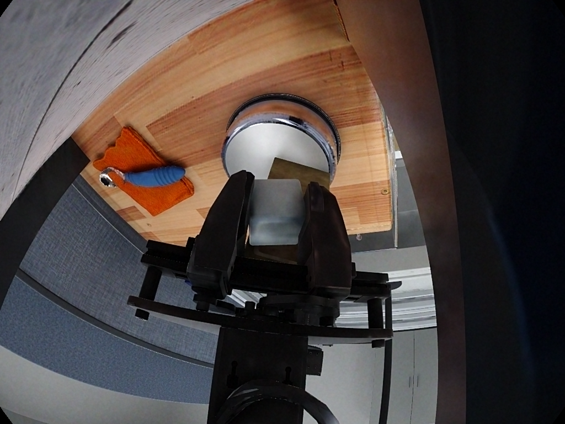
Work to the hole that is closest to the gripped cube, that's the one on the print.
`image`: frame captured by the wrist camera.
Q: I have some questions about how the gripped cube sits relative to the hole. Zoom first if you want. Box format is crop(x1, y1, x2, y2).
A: crop(180, 160, 340, 320)
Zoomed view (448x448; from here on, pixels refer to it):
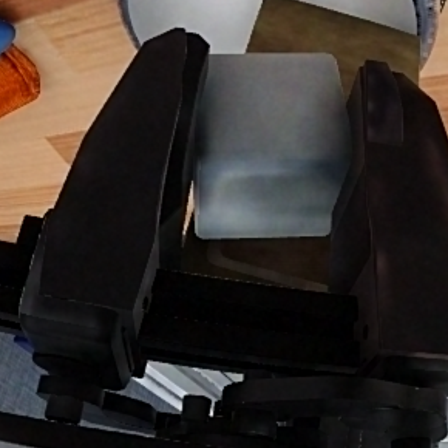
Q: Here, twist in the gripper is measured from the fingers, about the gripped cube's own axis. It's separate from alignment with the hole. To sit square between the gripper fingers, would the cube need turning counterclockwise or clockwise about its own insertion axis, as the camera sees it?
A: Clockwise
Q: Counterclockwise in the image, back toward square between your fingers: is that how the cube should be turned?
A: No
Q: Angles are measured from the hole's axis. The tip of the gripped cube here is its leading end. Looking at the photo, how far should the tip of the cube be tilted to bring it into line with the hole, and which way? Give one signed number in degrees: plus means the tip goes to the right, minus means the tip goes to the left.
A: -5°
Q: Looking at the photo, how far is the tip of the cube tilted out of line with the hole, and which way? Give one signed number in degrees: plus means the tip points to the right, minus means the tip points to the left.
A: 5°
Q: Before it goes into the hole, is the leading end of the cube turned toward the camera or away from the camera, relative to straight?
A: away
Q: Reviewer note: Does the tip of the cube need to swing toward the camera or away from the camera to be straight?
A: The tip needs to swing 2° toward the camera.
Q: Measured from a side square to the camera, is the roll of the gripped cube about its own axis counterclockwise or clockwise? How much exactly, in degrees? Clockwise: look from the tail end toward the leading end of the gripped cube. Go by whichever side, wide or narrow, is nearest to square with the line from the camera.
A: Counterclockwise, 13 deg
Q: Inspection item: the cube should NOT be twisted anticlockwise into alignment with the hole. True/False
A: True
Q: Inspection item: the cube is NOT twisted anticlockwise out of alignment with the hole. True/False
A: False
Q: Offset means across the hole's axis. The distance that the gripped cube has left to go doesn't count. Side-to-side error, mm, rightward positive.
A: -10.3 mm
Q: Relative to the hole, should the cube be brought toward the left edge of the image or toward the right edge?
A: It should be brought toward the right edge.
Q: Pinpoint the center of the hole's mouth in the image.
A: (304, 215)
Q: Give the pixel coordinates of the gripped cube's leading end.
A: (257, 186)
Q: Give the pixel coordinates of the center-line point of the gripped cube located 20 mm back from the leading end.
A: (268, 119)
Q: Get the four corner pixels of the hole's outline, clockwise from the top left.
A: (248, 143), (379, 180), (365, 295), (216, 255)
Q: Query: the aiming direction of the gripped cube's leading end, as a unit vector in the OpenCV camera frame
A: [-0.13, 0.60, 0.79]
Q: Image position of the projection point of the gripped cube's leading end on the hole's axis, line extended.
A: (306, 209)
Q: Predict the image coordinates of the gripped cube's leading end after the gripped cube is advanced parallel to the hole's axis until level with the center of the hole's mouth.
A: (255, 192)
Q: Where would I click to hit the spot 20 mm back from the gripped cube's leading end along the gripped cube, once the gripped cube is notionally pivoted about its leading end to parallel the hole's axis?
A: (279, 120)
